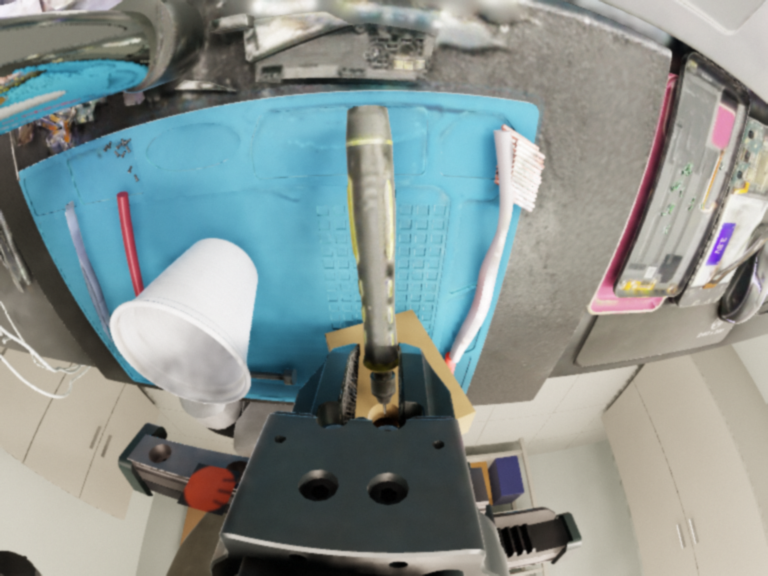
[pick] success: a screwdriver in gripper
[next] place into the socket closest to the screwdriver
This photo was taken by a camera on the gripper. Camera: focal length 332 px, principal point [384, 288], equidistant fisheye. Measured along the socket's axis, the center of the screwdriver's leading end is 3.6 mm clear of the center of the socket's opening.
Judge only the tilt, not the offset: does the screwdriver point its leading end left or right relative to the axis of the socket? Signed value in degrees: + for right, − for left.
1

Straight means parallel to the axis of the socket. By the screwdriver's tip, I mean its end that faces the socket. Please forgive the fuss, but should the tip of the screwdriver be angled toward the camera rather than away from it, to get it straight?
No

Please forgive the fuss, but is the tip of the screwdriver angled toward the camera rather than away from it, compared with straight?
Yes

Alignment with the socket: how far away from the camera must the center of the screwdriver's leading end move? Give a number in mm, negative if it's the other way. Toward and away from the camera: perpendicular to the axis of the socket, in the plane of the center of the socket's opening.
0

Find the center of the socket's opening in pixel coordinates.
[384, 417]

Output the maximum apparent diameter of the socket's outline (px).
34 px

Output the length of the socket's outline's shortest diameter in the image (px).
29 px

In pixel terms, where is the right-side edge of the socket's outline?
[402, 416]

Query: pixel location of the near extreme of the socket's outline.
[385, 432]

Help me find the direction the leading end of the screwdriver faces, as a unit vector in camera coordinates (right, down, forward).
[0.05, 0.95, 0.31]

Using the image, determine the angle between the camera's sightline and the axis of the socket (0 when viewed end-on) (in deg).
27°

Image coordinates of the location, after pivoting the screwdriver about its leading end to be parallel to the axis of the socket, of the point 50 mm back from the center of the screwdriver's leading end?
[381, 342]

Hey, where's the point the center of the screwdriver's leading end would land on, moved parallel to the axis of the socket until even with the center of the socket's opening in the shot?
[385, 417]
